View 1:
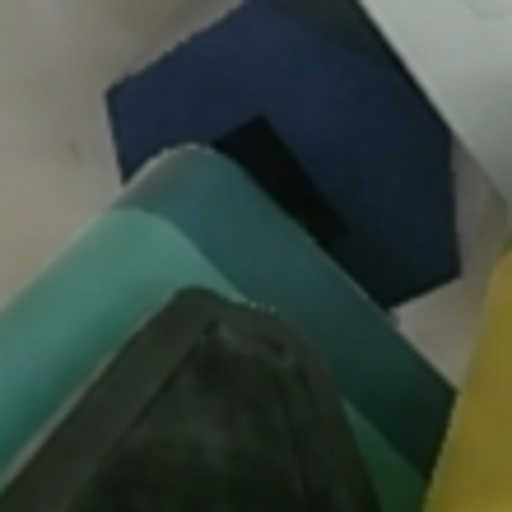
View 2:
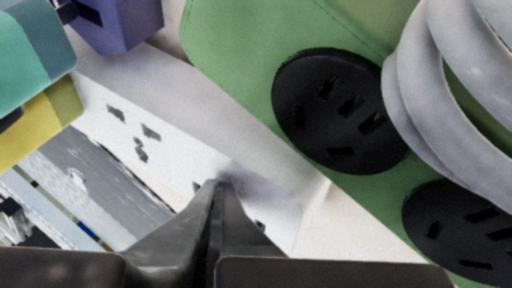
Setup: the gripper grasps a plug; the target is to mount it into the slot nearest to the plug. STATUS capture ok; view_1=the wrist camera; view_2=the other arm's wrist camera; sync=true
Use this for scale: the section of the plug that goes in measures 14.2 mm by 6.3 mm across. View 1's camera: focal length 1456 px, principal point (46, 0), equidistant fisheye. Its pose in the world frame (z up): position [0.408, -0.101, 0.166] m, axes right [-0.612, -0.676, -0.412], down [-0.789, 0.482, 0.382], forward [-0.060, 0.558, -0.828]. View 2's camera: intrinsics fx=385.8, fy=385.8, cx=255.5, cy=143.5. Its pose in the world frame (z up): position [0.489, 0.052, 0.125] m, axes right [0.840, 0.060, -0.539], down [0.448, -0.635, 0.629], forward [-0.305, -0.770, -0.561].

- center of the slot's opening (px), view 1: (279, 188)
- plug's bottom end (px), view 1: (337, 273)
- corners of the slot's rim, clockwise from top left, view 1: (208, 144), (261, 113), (351, 231), (296, 259)
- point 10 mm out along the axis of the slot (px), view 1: (249, 241)
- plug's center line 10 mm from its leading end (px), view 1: (301, 326)
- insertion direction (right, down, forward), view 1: [0.41, -0.38, 0.83]
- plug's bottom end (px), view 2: (64, 5)
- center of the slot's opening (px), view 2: (86, 12)
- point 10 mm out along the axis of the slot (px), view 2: (64, 25)
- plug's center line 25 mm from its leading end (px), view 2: (7, 36)
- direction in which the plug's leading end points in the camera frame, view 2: [0.46, -0.64, 0.61]
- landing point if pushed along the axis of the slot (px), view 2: (68, 4)
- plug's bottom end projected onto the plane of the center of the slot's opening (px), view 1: (341, 266)

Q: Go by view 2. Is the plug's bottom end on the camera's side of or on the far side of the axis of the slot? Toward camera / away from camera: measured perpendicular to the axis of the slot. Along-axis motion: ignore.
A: far side

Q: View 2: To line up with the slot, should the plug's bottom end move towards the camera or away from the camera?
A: towards

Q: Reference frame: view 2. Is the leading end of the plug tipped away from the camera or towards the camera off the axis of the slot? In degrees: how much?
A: away, 5°

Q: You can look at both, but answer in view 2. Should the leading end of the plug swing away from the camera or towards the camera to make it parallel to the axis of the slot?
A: towards

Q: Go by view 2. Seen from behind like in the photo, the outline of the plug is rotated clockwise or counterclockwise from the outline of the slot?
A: counterclockwise

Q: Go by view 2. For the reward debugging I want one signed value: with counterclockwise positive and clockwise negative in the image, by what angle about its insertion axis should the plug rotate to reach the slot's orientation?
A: -12°

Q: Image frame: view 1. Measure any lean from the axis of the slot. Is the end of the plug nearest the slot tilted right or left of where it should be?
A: right

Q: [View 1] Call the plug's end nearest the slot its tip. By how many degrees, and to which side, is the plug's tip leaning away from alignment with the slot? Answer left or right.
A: 5 degrees, right
